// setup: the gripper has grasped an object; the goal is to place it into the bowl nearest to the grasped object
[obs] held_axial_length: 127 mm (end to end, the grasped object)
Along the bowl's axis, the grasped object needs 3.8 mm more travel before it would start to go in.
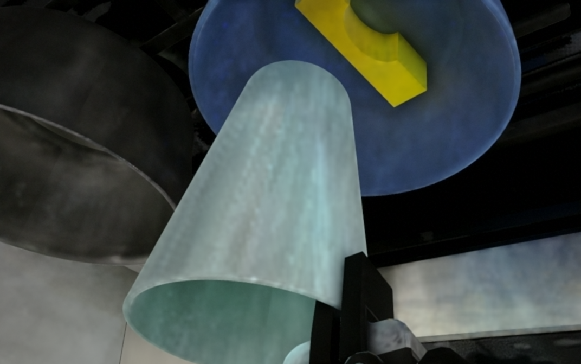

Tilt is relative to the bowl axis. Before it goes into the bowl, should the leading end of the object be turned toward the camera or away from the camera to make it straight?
toward

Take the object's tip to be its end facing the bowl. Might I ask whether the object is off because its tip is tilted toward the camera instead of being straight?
No

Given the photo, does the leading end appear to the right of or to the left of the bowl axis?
left

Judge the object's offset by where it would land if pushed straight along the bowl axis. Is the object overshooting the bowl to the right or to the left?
left

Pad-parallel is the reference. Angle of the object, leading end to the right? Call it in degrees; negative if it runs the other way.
8
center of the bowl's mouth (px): [349, 107]
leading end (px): [297, 104]
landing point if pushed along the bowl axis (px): [298, 98]
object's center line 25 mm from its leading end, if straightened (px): [291, 141]
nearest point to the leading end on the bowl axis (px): [349, 112]
